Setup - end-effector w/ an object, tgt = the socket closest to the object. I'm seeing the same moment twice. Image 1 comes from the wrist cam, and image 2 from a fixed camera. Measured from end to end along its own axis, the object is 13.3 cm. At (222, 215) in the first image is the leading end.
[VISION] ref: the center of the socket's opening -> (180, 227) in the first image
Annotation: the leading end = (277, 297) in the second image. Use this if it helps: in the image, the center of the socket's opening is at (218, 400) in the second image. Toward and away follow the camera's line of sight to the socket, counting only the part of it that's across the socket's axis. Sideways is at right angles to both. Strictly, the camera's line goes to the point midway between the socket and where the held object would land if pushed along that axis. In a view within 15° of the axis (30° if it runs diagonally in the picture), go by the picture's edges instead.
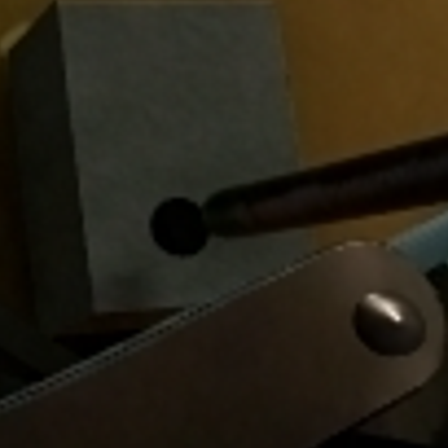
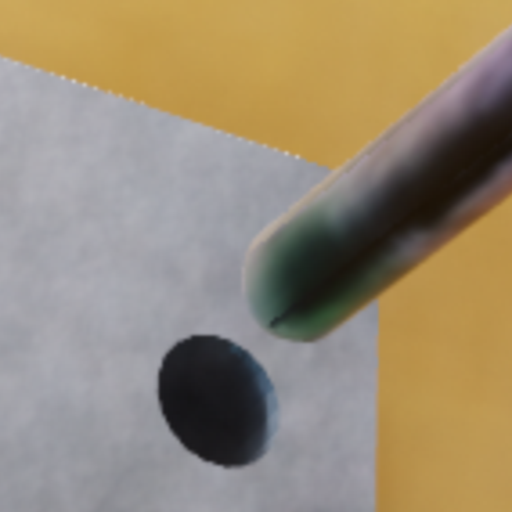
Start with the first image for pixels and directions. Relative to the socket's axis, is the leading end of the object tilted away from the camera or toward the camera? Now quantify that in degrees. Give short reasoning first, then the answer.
If it were straight, the object would be seen about 26° from end-on
It's seen about 24° from end-on
Its rear end leans 26 - 24 = 2° toward the camera, so its leading end points away from the camera
Final answer: away, 2 deg

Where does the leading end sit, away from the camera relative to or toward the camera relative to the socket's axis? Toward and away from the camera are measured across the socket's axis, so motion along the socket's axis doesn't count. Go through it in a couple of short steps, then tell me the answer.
The first image: leading end at (222, 215), socket at (180, 227)
The second image: leading end at (277, 297), socket at (218, 400)
Let g be the gap along the axis, d the offset away from the first image's camera, and s the offset downward in the first image
s ≈ 1.4 mm
In the first image it looks 7.2 mm out along the axis: 0.41 g + 0.91 d - 0.01 s = 7.2
In the second image it looks 8.4 mm out along the axis: 0.62 g + 0.43 d + 0.65 s = 8.4
Solving: g = 9.6 mm, d = 3.6 mm
Final answer: away

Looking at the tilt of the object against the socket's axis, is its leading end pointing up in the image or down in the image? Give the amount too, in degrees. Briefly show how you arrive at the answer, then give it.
Leading end at (222, 215)
50 mm back along its center line: (371, 185)
If it were straight, that would be at (363, 142)
The difference has a component of 41.4 px down in the image
At about 7.23 px/mm, that's 41.4 / 7.23 = 5.7 mm
Its rear end leans asin(5.7 / 50) = 7° that way, so its leading end points up in the image
Final answer: up, 7 deg
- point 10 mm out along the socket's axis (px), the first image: (202, 216)
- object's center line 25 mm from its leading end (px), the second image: (479, 138)
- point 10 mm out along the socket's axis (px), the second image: (278, 339)
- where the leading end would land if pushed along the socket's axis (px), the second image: (221, 356)
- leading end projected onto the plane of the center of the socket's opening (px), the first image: (200, 225)
